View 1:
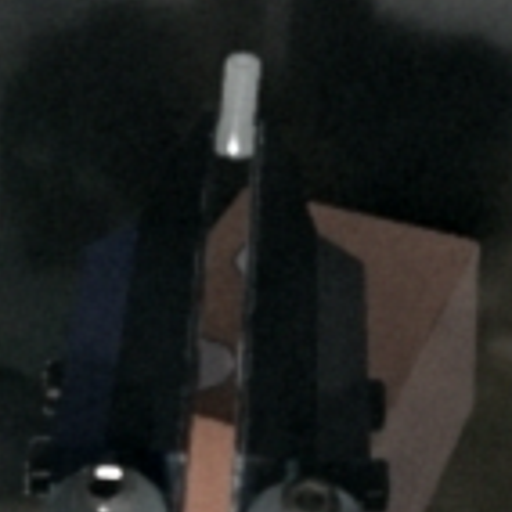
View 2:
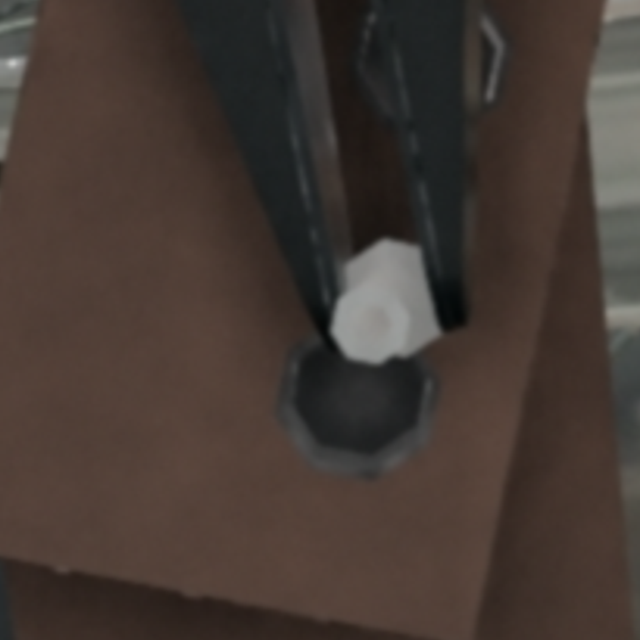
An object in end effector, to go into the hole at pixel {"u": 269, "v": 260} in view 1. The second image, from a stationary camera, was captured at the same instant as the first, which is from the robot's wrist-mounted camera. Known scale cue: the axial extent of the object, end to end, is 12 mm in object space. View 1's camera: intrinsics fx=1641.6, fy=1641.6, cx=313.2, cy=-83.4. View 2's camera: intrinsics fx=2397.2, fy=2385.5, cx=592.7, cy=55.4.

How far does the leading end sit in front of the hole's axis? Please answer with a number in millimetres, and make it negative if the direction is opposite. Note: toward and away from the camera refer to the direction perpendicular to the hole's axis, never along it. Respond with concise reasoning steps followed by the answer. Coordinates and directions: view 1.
Leading end at (234, 150), hole at (269, 260)
Gap along the axis ≈ 22.0 mm
Pushed straight in, it lands at (240, 295)
Its miss has a component of 33.4 px toward the viewer
Scale that way ≈ 4.91 px/mm
Offset = 33.4 / 4.91 = 6.8 mm
Answer: 6.8
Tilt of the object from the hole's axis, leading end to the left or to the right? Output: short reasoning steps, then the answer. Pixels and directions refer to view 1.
Leading end at (234, 150)
10 mm back along its center line: (241, 78)
If it were straight, that would be at (230, 79)
The difference has a component of 10.6 px to the right
At about 8.45 px/mm, that's 10.6 / 8.45 = 1.3 mm
Its tail end leans asin(1.3 / 10) = 7° that way, so its leading end points to the left
Answer: Left
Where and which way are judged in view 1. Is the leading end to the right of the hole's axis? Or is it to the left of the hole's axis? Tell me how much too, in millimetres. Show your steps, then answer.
Leading end at (234, 150), hole at (269, 260)
Gap along the axis ≈ 22.0 mm
Pushed straight in, it lands at (240, 295)
Its miss has a component of 30.6 px to the left
Scale that way ≈ 7.77 px/mm
Offset = 30.6 / 7.77 = 3.9 mm
Answer: Left, 3.9 mm
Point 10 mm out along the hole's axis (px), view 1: (267, 197)
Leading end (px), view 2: (398, 294)
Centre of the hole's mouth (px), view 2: (358, 397)
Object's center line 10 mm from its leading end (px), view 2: (376, 318)
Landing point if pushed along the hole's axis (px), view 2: (394, 274)
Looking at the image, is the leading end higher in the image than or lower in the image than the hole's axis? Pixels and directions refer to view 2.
Higher
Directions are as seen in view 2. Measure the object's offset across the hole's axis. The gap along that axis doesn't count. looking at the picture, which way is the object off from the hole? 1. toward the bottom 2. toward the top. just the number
2
